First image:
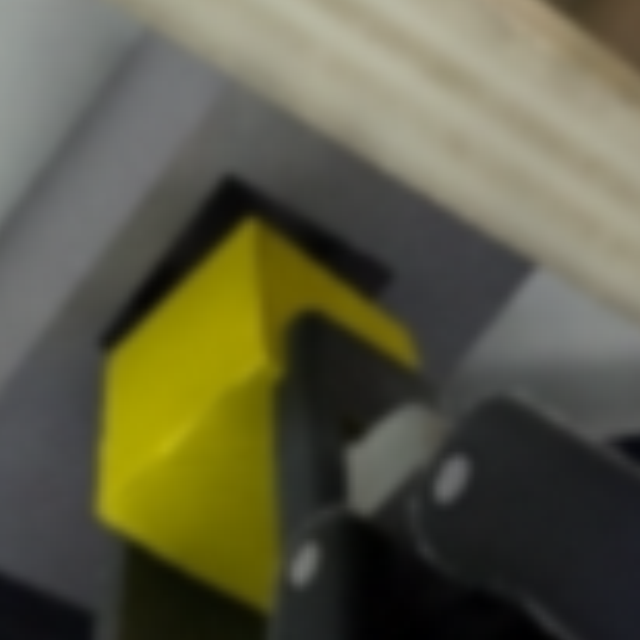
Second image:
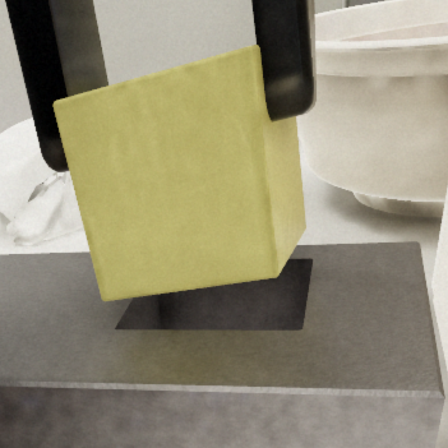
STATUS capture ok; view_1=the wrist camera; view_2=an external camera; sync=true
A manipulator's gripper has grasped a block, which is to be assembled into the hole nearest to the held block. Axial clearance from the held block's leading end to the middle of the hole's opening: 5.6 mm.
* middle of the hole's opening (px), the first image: (248, 308)
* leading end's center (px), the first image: (259, 343)
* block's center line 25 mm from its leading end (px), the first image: (271, 472)
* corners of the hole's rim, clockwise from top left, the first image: (227, 171), (397, 273), (268, 434), (95, 345)
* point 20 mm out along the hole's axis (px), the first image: (282, 393)
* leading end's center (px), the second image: (208, 264)
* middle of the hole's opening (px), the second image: (219, 292)
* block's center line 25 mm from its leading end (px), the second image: (182, 104)
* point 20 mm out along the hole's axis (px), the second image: (215, 173)
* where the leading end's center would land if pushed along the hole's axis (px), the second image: (209, 295)
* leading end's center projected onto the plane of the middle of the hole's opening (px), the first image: (251, 321)

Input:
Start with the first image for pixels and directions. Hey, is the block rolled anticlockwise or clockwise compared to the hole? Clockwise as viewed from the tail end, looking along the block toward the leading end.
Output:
clockwise

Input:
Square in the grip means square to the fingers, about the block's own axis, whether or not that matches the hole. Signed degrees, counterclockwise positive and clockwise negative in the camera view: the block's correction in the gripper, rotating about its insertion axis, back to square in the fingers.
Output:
5.0°

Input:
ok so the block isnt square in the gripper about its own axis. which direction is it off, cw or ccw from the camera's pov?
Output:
cw

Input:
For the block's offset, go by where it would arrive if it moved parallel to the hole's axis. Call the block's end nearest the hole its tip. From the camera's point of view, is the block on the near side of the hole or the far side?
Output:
The far side.

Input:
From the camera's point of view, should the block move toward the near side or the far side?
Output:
Toward the near side.

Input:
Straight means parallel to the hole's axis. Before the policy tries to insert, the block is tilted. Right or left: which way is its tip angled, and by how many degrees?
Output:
Right, 10.0 degrees

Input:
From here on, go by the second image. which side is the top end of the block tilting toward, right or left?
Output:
left

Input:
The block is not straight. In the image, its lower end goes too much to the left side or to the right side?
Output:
right
